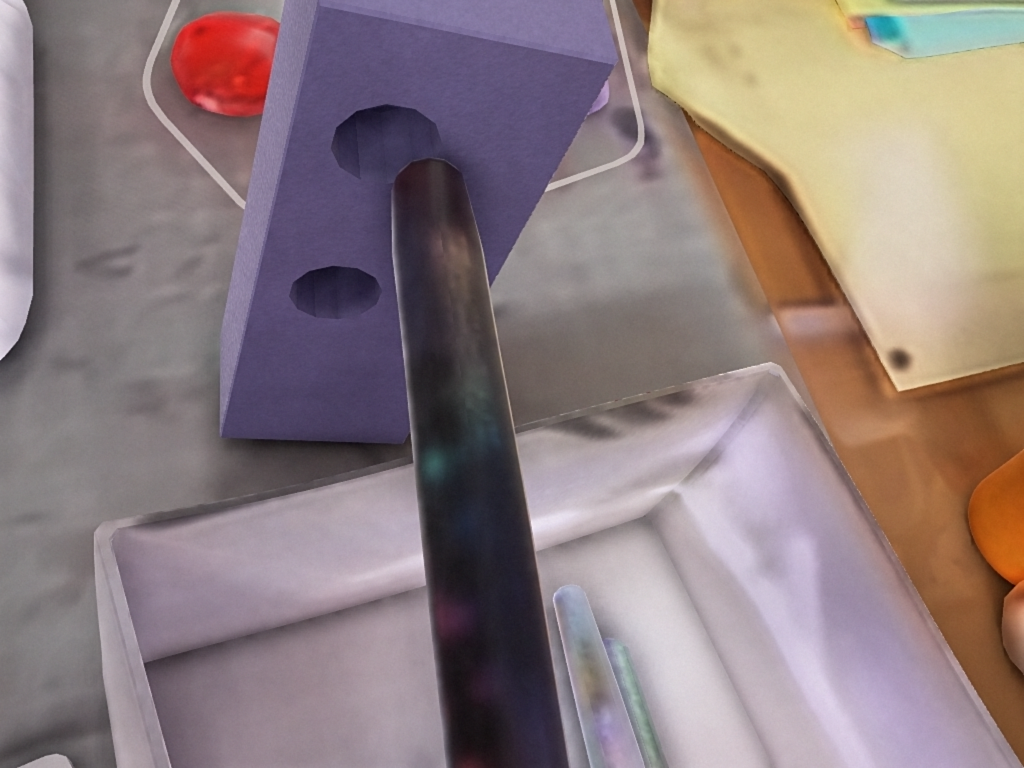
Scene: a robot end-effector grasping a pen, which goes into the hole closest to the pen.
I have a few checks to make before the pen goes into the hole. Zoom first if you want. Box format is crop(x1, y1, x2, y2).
crop(140, 10, 630, 500)
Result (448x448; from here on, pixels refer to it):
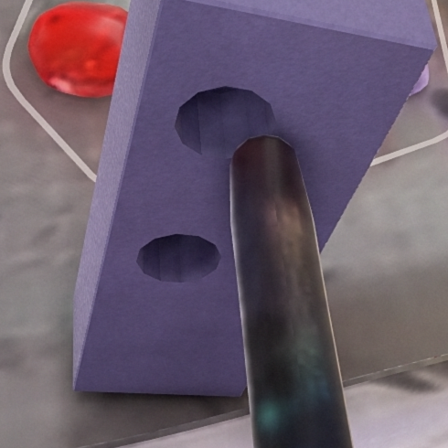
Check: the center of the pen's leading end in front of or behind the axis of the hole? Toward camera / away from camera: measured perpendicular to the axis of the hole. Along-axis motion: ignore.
Behind
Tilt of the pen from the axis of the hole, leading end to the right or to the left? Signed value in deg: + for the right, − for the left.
0
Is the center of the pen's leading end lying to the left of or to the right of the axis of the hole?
Right
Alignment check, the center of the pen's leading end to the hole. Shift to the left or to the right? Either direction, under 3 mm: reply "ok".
Left
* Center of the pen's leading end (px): (262, 149)
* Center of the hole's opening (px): (225, 124)
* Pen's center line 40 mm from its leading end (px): (296, 396)
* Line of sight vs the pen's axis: 48°
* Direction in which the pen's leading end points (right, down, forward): [-0.15, -0.86, 0.49]
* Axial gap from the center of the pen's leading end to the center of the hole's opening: 1.2 mm
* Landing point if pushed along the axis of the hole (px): (261, 143)
